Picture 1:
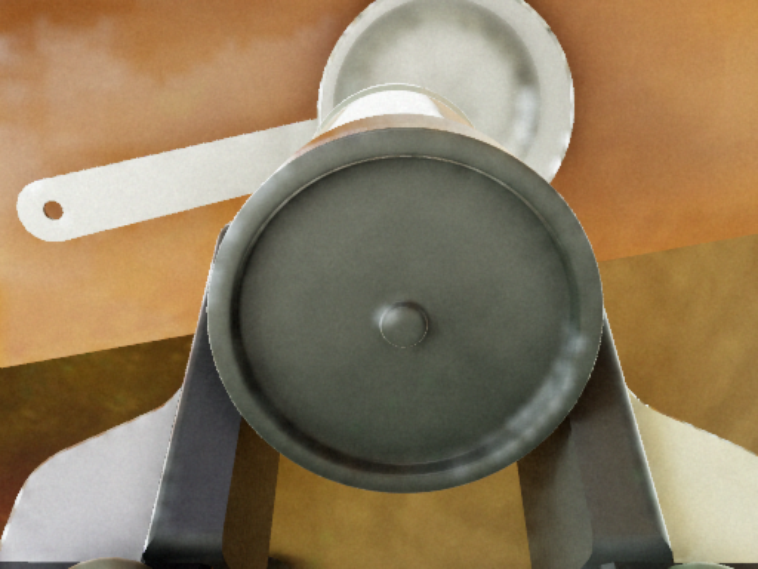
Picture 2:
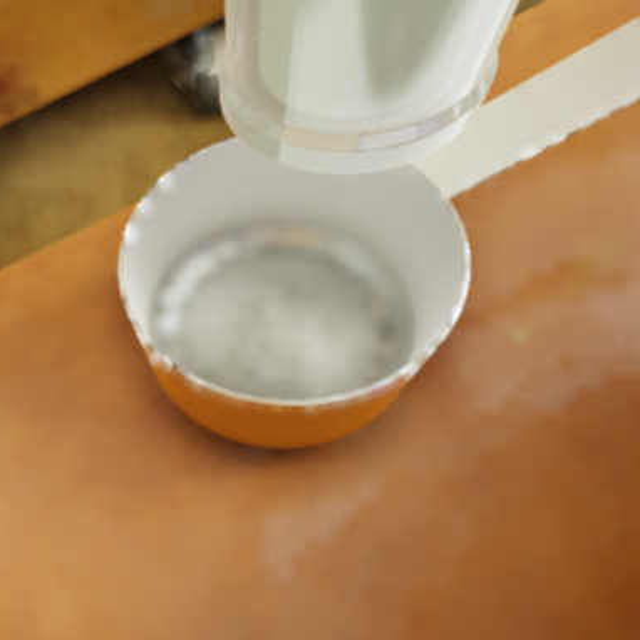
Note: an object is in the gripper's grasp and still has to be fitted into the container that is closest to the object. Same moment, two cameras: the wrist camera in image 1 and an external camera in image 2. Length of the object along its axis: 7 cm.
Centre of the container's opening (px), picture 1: x=445, y=118
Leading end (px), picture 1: x=395, y=176
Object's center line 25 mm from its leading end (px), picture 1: x=397, y=206
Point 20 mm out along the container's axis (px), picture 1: x=455, y=127
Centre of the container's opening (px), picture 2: x=279, y=248
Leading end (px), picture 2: x=343, y=83
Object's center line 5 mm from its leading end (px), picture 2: x=350, y=50
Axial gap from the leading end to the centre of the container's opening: 20.9 mm
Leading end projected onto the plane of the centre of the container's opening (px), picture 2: x=323, y=189
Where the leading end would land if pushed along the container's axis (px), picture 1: x=393, y=160
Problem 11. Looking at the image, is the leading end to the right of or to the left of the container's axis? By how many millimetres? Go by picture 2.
Right, 5.5 mm
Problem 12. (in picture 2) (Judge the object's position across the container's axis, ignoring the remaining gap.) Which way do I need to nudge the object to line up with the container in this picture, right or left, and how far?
Left, 5.5 mm
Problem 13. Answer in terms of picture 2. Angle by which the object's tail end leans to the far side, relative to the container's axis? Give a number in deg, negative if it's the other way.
0
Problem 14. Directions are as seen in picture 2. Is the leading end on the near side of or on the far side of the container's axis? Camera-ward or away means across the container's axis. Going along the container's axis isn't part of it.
Far side
